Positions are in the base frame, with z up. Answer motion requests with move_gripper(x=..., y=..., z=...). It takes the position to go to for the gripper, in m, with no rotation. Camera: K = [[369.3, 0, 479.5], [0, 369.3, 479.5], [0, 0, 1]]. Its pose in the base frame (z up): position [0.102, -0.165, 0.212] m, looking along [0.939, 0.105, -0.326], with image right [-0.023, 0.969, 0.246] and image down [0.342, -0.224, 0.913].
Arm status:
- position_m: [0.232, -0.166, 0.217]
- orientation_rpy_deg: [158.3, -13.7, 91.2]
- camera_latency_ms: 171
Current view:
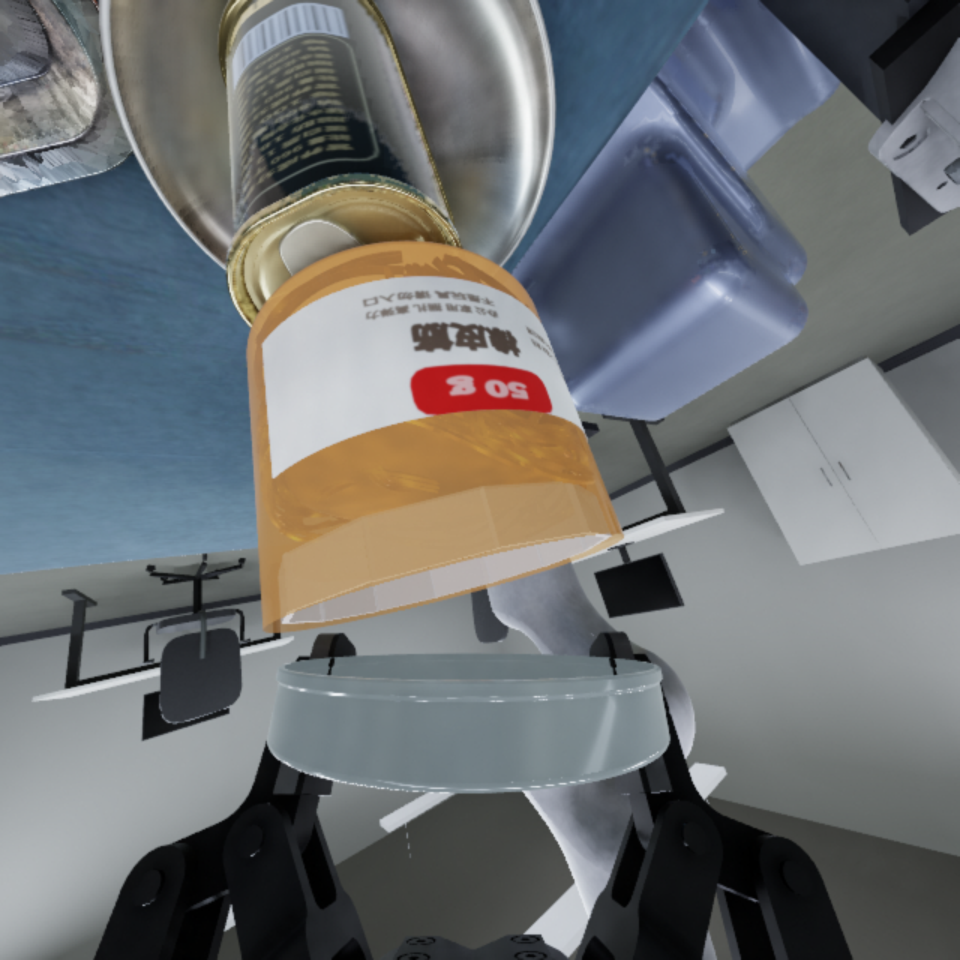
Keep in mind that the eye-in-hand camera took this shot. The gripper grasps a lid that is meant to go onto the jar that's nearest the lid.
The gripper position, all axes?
[0.232, -0.166, 0.217]
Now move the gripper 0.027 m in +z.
move_gripper(x=0.232, y=-0.166, z=0.244)
